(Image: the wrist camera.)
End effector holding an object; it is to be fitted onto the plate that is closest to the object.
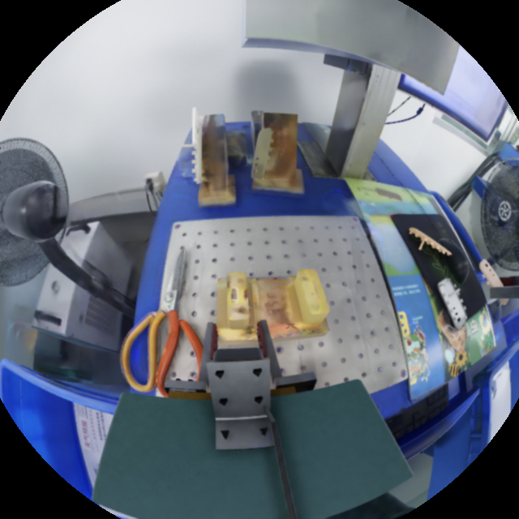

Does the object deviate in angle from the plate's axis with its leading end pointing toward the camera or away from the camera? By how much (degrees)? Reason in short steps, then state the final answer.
Leading end at (269, 310)
30 mm back along its center line: (273, 294)
If it were straight, that would be at (272, 300)
The difference has a component of 6.6 px away from the camera
At about 0.98 px/mm, that's 6.6 / 0.98 = 6.7 mm
Its top leans asin(6.7 / 30) = 13° that way, so its leading end points toward the camera
So: Toward, 13°
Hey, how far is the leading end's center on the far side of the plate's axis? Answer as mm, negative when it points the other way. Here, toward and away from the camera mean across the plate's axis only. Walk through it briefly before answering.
Leading end at (269, 310), plate at (282, 299)
Gap along the axis ≈ 17.6 mm
Pushed straight on, it lands at (268, 314)
Its miss has a component of 19.1 px toward the camera
Scale that way ≈ 0.8 px/mm
Offset = 19.1 / 0.8 = 23.9 mm
So: -23.9
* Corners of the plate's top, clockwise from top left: (172, 222), (357, 215), (408, 378), (156, 413)
